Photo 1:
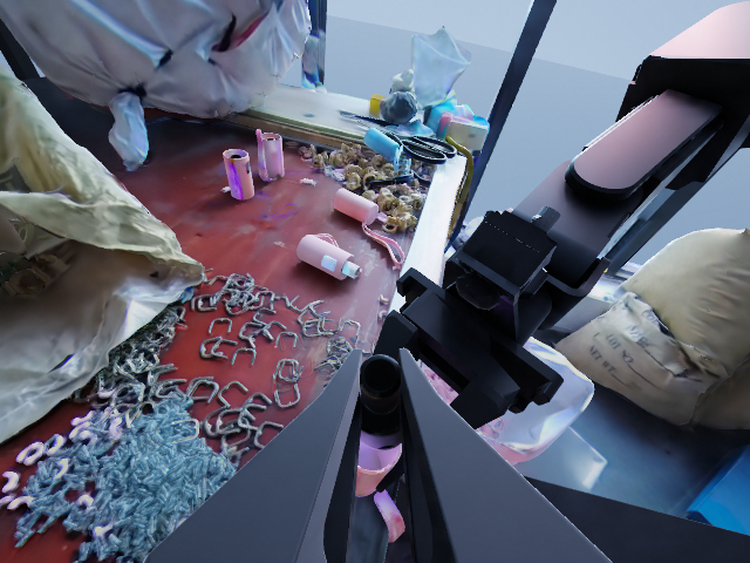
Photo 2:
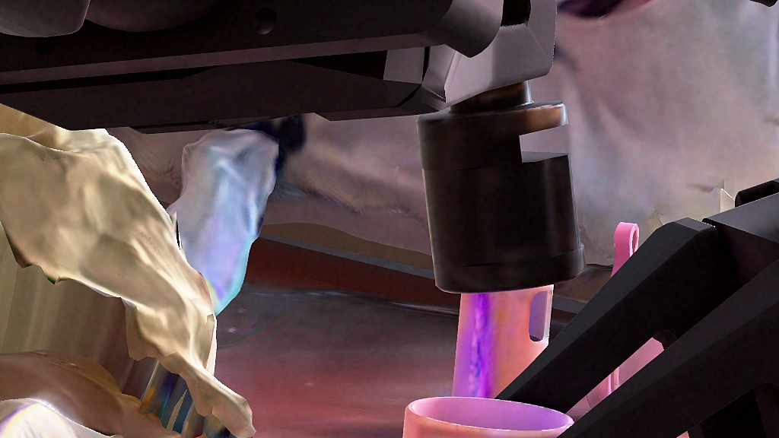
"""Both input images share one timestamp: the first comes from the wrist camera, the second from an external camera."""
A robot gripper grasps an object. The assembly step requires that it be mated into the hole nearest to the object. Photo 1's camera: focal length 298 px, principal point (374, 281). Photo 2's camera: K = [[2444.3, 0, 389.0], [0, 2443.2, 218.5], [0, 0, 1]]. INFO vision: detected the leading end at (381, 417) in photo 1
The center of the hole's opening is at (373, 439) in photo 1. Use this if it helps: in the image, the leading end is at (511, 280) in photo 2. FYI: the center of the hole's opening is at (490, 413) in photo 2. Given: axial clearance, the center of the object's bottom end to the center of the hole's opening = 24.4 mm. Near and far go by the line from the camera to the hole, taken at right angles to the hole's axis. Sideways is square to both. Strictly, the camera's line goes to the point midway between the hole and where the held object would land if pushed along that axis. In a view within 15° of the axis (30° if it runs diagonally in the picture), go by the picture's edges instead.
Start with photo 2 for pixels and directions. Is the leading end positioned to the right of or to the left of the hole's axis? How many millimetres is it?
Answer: right, 1.5 mm
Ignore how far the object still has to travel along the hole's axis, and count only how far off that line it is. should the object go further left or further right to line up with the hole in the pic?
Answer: further left
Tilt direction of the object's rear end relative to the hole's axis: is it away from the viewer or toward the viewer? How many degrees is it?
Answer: toward, 1 deg
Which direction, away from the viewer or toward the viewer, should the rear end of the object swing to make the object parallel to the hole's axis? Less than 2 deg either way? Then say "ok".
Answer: ok
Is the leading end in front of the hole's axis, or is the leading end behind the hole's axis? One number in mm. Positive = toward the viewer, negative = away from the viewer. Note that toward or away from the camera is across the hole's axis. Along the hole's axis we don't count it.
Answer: -1.4
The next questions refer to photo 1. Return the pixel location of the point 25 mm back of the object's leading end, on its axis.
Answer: (381, 400)
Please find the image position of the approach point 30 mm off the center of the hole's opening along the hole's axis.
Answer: (382, 417)
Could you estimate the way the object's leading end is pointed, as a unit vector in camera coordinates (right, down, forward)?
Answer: [0.03, 0.62, 0.78]
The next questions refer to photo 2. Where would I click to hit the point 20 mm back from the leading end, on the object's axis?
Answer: (498, 171)
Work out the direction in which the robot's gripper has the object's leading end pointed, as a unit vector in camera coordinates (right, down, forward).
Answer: [0.12, 0.99, 0.11]
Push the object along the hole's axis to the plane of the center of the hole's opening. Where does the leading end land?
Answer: (498, 413)
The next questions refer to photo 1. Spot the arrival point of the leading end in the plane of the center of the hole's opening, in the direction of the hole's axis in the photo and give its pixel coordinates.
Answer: (374, 435)
